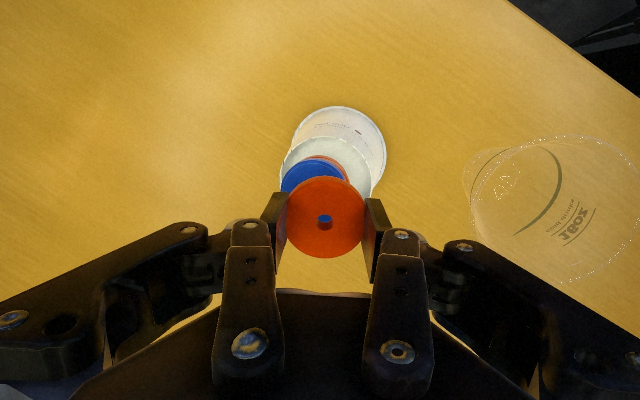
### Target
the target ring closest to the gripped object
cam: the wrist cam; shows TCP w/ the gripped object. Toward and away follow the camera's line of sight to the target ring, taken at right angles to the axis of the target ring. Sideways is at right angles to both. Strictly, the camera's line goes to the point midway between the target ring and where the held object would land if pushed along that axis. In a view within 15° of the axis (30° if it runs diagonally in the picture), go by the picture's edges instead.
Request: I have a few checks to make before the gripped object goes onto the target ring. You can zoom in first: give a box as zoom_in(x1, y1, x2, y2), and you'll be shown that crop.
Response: zoom_in(250, 110, 410, 270)
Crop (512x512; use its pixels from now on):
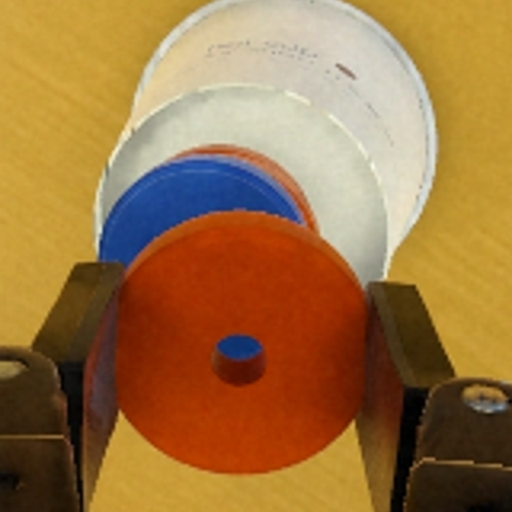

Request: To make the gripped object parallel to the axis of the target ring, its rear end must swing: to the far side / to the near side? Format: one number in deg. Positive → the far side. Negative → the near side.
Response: -2

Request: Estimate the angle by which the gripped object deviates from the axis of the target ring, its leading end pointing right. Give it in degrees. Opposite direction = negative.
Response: -7
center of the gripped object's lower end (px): (240, 331)
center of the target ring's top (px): (201, 270)
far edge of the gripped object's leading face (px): (191, 436)
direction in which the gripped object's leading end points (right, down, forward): [0.03, -0.36, 0.93]
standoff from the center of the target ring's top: 31.0 mm
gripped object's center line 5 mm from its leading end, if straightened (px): (236, 343)
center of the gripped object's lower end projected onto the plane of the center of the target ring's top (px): (260, 273)
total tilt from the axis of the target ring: 7°
